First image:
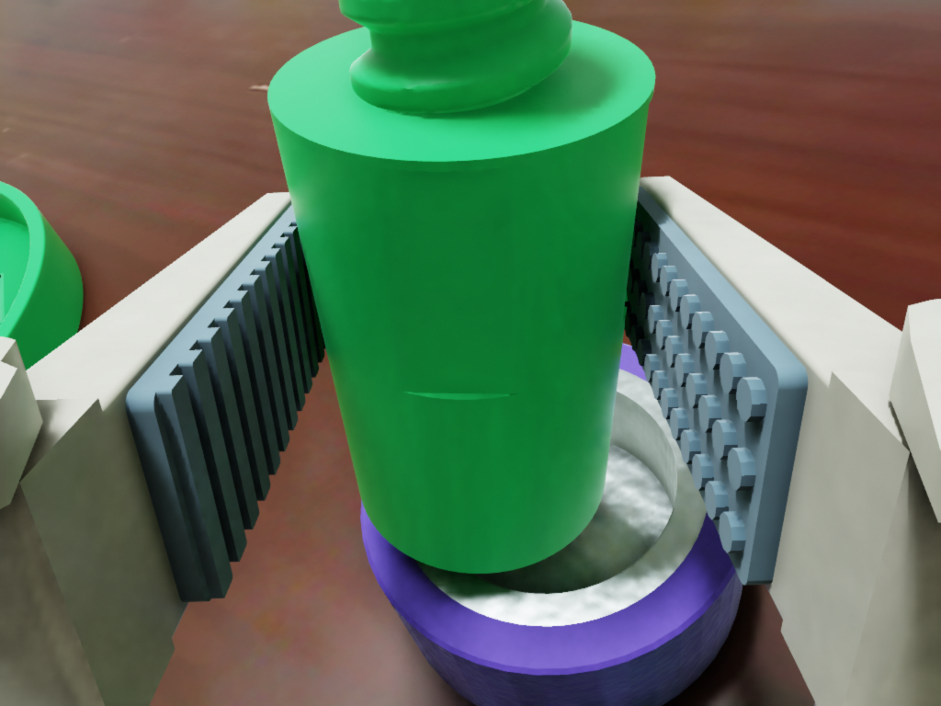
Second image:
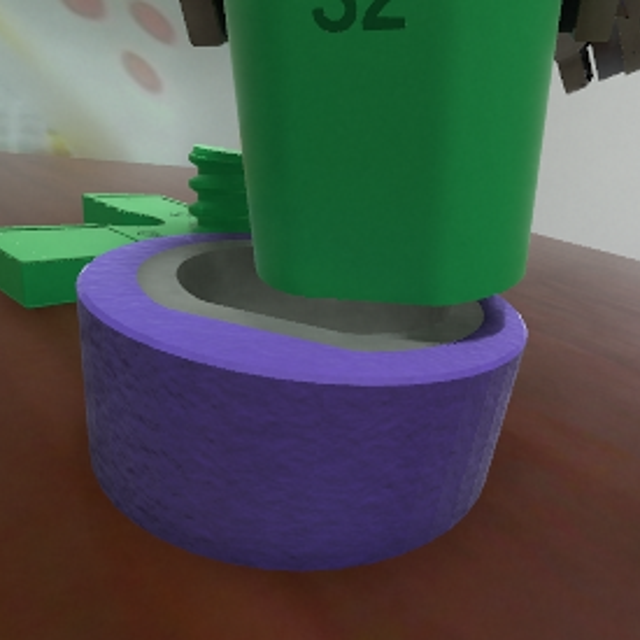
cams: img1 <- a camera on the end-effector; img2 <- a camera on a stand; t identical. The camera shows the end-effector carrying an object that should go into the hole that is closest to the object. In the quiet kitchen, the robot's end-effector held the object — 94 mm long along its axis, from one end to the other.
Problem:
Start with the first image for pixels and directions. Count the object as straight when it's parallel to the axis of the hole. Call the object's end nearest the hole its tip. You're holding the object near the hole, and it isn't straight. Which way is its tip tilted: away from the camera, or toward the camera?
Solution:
toward
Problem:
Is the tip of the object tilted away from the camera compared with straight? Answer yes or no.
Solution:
no
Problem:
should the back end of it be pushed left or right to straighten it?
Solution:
left
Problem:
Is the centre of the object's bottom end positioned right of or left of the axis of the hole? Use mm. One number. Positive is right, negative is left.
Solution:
-10.6
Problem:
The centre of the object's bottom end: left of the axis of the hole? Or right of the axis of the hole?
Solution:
left
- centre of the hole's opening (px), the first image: [547, 473]
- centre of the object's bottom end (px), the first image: [481, 464]
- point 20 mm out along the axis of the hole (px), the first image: [531, 401]
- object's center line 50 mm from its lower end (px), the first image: [467, 207]
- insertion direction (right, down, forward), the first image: [0.19, 0.68, 0.71]
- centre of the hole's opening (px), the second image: [321, 280]
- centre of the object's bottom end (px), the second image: [390, 258]
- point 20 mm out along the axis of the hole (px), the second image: [336, 153]
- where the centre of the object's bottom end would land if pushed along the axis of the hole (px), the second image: [385, 292]
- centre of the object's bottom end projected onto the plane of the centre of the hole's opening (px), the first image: [487, 482]
